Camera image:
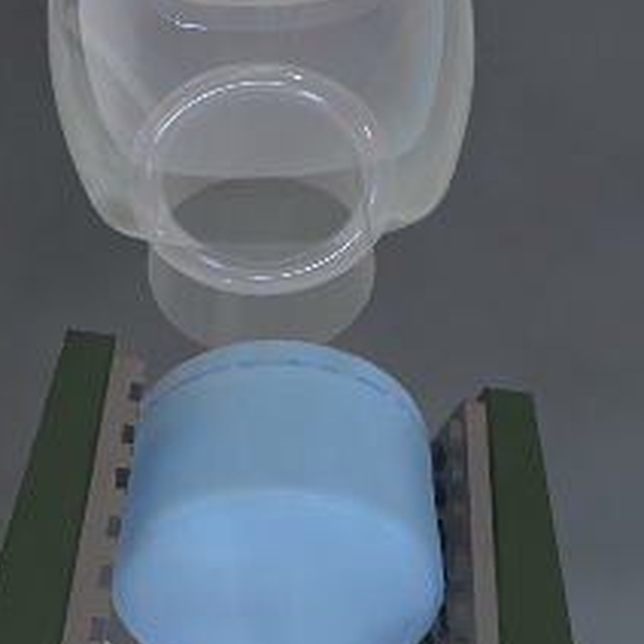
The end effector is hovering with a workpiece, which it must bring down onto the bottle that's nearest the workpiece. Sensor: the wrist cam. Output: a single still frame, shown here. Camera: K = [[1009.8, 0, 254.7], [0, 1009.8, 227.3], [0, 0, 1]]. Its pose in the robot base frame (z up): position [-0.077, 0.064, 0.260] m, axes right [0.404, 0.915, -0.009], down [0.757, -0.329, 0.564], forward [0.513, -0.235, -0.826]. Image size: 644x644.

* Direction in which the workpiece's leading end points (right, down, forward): [0.03, -0.60, 0.80]
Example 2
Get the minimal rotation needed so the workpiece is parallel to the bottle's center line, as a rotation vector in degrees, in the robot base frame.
[-2, -2, 0]
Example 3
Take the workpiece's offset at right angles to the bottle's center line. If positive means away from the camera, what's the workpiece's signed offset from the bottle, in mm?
+13.2 mm
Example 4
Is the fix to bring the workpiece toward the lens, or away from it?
Toward the lens, 13.2 mm.
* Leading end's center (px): (278, 446)
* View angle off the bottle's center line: 32 degrees
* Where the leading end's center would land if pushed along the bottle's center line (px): (275, 274)
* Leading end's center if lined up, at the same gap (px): (260, 353)
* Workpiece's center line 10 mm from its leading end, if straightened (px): (279, 522)
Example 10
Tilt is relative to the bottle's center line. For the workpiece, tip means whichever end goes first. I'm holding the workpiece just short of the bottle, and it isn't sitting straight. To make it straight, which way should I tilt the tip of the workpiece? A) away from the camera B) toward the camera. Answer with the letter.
A
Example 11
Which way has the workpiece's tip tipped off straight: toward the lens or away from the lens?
Toward the lens, by 2°.
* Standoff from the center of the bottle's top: 30.3 mm
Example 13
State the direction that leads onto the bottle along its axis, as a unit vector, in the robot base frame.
[0.00, 0.00, -1.00]
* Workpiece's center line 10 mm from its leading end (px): (276, 525)
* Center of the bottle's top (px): (261, 189)
